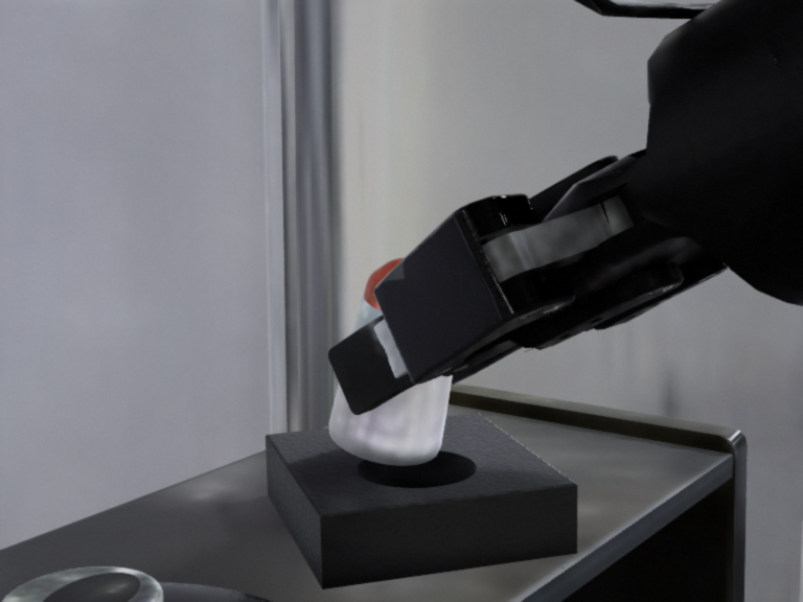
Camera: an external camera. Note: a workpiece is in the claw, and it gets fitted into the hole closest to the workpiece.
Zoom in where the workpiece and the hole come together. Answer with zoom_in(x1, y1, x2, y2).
zoom_in(240, 280, 520, 560)
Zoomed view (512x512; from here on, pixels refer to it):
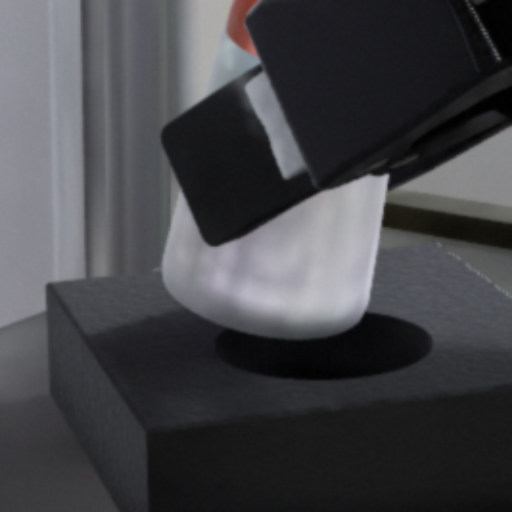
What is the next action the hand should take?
Swing the workpiece's top 12° to the left and 9° further from the camera, pivoting on its leading end. Shift the workpiece 9.8 mm to the right and 8.8 mm nearer to the camera. Then guide it straight in.
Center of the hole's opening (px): [323, 343]
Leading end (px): [263, 291]
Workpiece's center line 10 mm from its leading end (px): [274, 238]
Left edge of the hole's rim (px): [212, 345]
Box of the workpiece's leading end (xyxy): [160, 244, 364, 342]
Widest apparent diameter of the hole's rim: 220 px
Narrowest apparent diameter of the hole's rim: 70 px
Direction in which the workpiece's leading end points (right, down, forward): [-0.19, 0.93, 0.33]
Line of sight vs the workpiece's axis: 64°
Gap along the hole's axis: 6.4 mm
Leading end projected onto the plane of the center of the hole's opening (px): [264, 327]
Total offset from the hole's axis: 13.2 mm
